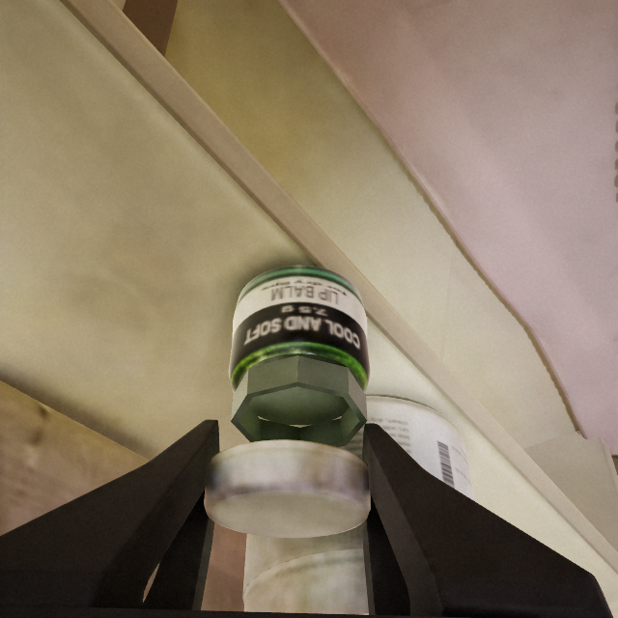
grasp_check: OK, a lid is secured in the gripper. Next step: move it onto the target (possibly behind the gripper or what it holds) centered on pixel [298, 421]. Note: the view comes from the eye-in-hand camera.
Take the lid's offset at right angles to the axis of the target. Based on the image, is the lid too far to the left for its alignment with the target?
Yes
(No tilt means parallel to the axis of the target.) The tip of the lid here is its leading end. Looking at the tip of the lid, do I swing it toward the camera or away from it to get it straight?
Away
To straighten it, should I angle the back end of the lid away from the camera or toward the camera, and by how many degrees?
Toward the camera, 7 degrees
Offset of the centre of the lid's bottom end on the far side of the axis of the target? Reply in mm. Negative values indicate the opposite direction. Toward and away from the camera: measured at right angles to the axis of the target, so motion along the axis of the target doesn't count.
5.7
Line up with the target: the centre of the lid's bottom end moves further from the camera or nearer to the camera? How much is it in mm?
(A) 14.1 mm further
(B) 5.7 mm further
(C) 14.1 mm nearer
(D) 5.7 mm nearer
D
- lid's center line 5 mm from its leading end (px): (287, 495)
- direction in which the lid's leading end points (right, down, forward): [0.02, -0.84, 0.54]
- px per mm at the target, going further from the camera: 2.7
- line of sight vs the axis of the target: 58 deg
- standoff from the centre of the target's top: 8.1 mm
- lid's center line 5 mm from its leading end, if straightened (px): (287, 493)
